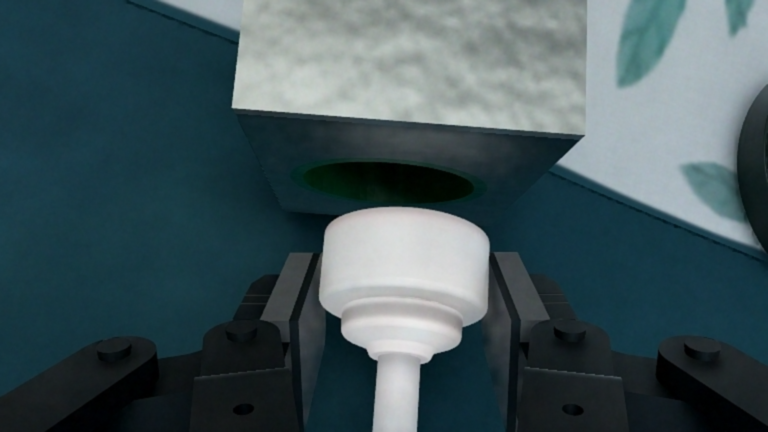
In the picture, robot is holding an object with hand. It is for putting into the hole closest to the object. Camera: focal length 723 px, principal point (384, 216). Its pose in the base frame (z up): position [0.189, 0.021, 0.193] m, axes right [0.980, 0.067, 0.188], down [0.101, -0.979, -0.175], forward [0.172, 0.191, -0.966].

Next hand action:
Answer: Tilt the object's tail end 13° away from the camera, pivoting on its leading end. Move the object 5 mm left. Then guide it straight in.
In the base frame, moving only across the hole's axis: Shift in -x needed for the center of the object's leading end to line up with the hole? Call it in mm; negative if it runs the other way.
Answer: 5
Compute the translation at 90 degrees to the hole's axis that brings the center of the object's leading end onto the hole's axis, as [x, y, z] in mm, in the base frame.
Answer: [-4.6, 0.0, -1.1]
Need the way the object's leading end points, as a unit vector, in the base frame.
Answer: [0.04, 0.98, -0.22]
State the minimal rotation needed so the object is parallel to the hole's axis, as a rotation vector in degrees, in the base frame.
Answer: [12, 0, 2]
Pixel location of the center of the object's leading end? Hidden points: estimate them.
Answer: (406, 239)
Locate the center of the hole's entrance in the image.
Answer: (388, 184)
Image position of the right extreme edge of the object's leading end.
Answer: (488, 245)
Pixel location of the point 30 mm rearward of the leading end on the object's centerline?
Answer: (398, 380)
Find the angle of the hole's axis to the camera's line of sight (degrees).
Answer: 77°
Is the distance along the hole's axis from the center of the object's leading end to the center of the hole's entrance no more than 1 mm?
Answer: No
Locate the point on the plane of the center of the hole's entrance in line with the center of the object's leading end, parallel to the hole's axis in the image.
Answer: (409, 186)
